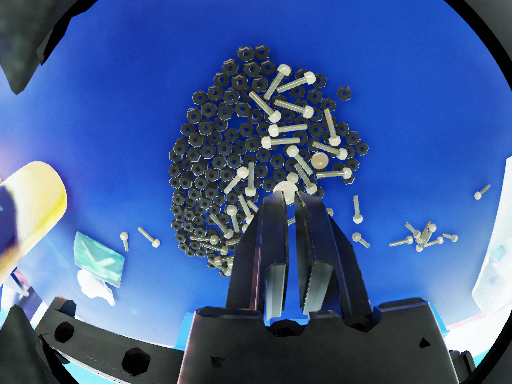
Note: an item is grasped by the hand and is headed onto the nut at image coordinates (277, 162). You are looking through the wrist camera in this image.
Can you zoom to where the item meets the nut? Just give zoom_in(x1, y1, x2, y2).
zoom_in(240, 130, 340, 230)
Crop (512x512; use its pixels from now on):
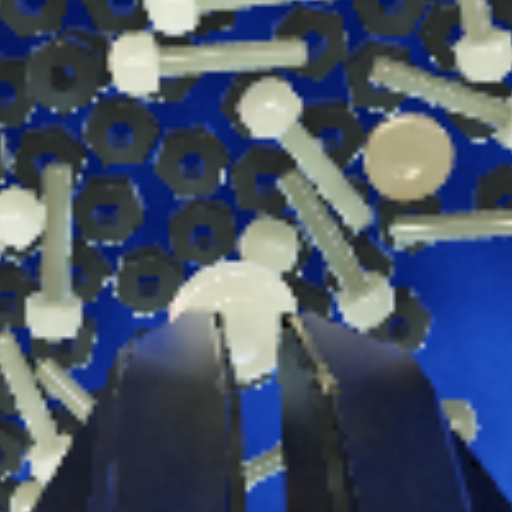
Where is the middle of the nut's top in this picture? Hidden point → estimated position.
(192, 166)
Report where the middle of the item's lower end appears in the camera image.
(233, 318)
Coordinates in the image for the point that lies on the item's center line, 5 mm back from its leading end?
(237, 344)
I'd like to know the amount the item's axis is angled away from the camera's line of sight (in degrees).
28 degrees
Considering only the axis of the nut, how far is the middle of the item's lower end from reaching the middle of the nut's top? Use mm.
26 mm
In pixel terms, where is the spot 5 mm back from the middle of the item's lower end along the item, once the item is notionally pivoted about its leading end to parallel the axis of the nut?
(237, 345)
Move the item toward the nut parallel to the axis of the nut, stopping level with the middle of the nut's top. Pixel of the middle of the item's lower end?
(216, 206)
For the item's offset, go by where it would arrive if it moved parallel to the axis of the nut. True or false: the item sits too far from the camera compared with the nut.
True
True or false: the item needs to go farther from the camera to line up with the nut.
False
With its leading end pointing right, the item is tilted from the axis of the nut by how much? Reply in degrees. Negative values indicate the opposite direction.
0
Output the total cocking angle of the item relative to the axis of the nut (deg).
1 degree
